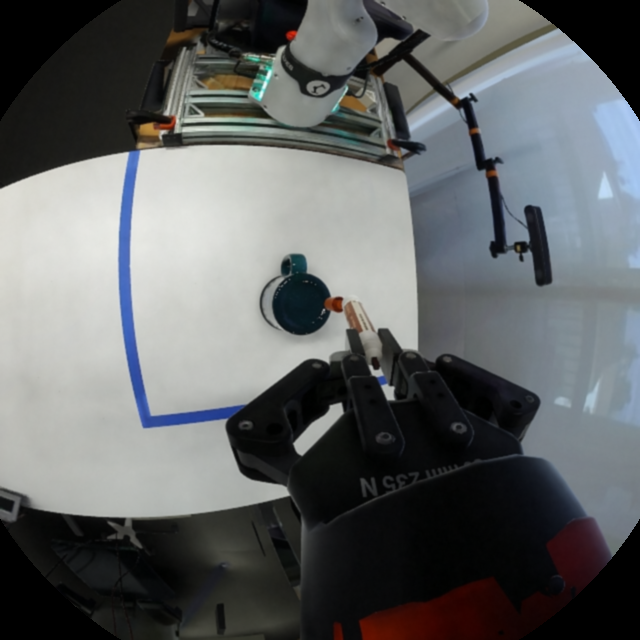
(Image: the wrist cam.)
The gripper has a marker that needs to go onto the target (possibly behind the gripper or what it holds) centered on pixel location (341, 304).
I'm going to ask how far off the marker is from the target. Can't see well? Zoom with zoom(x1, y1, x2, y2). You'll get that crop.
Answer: zoom(310, 260, 410, 360)
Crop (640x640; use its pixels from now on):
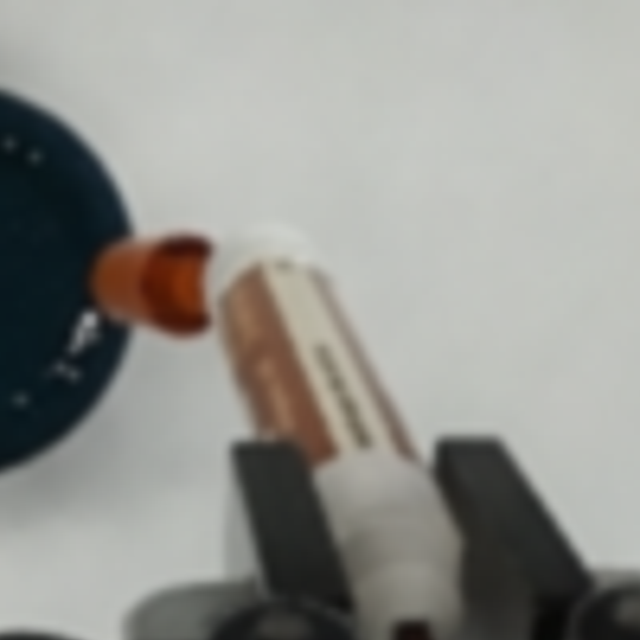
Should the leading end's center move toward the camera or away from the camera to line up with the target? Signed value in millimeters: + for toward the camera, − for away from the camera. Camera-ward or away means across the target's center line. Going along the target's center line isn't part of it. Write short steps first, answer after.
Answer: Leading end at (263, 280), target at (201, 286)
Gap along the axis ≈ 33.9 mm
Pushed straight on, it lands at (160, 274)
Its miss has a component of 42.1 px toward the camera
Scale that way ≈ 5.32 px/mm
Offset = 42.1 / 5.32 = 7.9 mm
So: -7.9
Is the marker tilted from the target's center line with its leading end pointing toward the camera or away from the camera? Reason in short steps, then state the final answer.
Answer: Leading end at (263, 280)
50 mm back along its center line: (317, 410)
If it were straight, that would be at (470, 292)
The difference has a component of 117.6 px toward the camera
At about 6.76 px/mm, that's 117.6 / 6.76 = 17.4 mm
Its rear end leans asin(17.4 / 50) = 20° that way, so its leading end points away from the camera
So: away
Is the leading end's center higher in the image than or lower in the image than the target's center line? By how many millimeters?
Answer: higher, 1.7 mm
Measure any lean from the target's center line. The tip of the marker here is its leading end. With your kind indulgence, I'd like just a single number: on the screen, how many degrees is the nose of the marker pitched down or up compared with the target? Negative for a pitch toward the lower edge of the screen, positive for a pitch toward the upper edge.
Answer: +18°
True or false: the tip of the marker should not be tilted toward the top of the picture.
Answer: True
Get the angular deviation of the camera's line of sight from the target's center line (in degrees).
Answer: 28°
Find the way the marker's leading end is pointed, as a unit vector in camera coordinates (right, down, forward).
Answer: [-0.02, -0.37, 0.93]
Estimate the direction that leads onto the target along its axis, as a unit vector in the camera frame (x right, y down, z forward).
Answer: [-0.40, -0.08, 0.91]
